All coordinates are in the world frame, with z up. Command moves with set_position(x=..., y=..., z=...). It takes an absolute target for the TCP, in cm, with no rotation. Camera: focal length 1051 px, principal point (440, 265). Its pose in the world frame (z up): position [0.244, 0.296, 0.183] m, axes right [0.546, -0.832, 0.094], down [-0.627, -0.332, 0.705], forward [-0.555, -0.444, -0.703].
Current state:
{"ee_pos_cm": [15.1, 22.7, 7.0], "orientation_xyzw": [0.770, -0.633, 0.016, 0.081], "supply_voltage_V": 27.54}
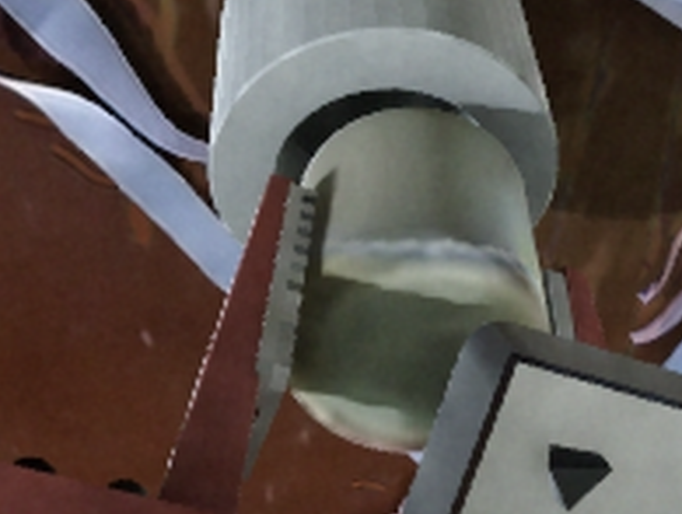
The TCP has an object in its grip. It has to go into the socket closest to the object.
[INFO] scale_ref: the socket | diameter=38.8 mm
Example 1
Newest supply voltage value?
27.54 V
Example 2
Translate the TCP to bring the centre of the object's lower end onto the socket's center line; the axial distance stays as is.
set_position(x=14.9, y=23.0, z=7.0)
